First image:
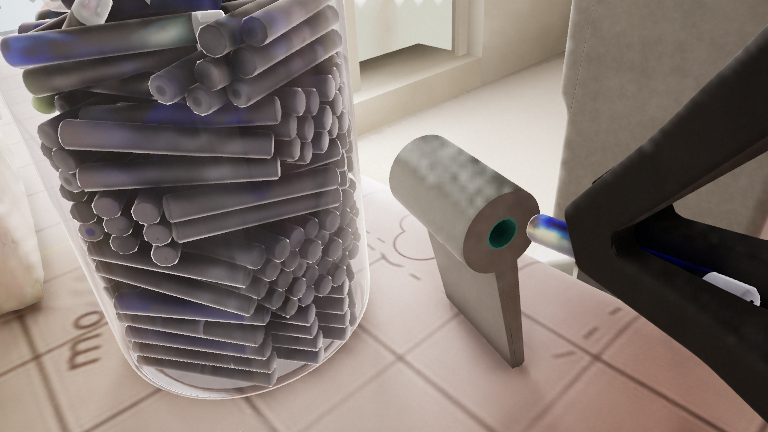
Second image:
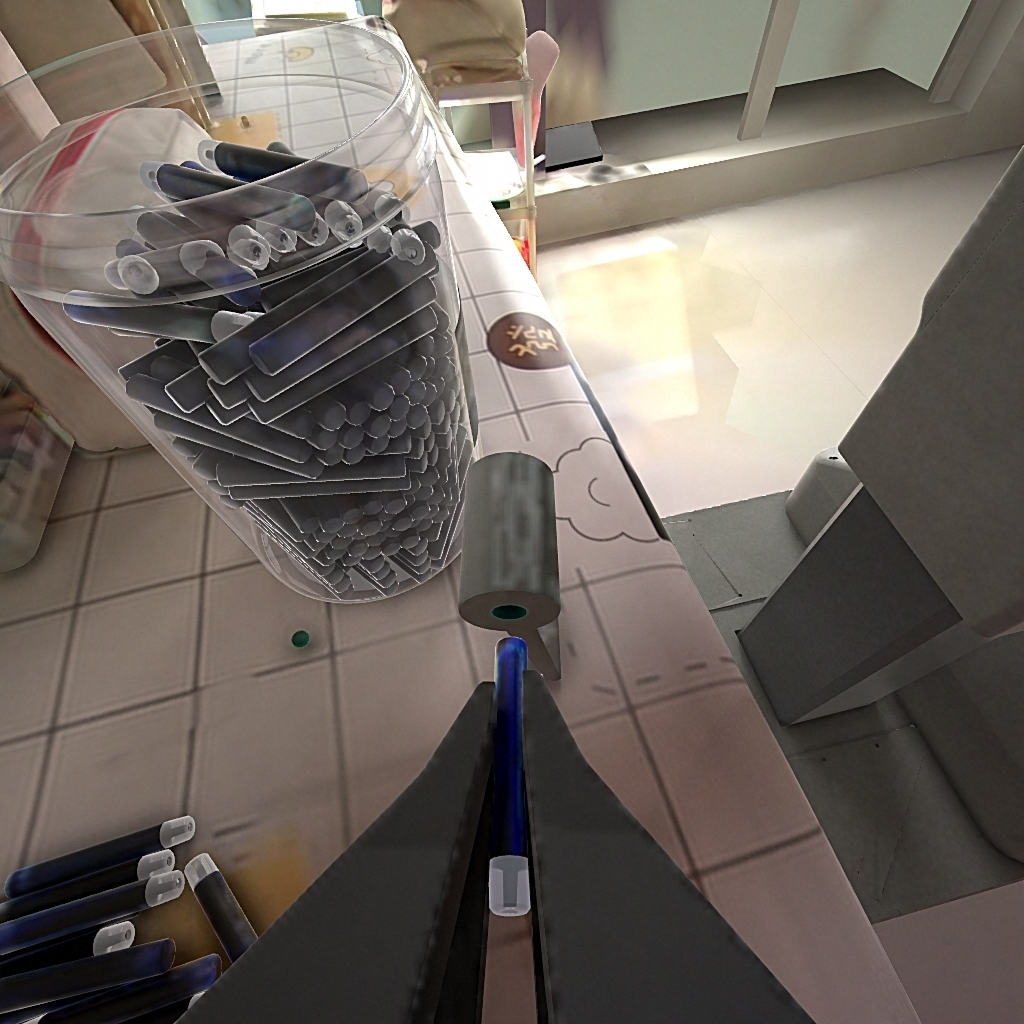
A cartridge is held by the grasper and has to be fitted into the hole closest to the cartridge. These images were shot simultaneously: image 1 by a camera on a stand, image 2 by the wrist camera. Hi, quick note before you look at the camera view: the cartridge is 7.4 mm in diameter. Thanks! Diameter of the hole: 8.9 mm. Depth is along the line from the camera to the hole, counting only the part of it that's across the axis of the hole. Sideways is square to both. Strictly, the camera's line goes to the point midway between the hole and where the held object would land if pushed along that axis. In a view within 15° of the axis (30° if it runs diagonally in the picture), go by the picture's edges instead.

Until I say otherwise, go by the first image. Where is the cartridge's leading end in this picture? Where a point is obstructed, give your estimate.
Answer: [536, 227]
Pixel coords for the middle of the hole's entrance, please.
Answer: [502, 233]
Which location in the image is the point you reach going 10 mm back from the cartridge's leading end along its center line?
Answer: [566, 238]
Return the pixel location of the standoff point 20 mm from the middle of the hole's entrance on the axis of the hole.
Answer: [553, 273]
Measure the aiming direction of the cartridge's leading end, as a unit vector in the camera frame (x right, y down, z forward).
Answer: [-0.43, -0.24, 0.87]
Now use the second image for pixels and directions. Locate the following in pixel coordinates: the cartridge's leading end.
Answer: [511, 644]
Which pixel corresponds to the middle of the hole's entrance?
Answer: [509, 612]
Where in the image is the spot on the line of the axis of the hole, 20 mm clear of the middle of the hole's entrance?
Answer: [509, 691]
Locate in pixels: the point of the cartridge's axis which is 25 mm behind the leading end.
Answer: [510, 751]
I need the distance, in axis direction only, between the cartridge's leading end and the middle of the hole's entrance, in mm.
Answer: 12
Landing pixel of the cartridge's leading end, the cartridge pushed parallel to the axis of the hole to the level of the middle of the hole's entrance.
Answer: [511, 598]
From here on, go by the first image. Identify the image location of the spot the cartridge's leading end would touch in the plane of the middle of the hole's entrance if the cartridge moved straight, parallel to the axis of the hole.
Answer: [507, 206]
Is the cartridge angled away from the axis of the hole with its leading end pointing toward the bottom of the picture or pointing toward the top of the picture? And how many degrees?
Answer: 11 deg down
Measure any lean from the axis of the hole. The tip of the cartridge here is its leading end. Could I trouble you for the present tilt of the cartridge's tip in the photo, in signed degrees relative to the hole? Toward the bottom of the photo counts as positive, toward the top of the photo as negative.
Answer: +11°
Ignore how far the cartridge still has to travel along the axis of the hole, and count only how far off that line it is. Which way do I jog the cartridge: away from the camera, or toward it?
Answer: away
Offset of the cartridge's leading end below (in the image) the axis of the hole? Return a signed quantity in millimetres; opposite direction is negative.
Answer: -7
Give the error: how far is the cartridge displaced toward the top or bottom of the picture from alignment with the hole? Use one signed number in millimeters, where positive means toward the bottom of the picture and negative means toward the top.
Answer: -7 mm
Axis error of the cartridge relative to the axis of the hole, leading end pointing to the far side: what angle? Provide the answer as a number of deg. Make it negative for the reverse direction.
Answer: 10
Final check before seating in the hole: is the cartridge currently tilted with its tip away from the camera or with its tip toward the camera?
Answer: It is tilted with its tip 10° away from the camera.
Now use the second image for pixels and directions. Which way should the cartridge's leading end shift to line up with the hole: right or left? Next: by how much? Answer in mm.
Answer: 0 mm
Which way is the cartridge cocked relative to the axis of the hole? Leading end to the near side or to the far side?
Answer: far side
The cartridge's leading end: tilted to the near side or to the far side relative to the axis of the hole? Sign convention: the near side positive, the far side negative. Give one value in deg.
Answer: -14
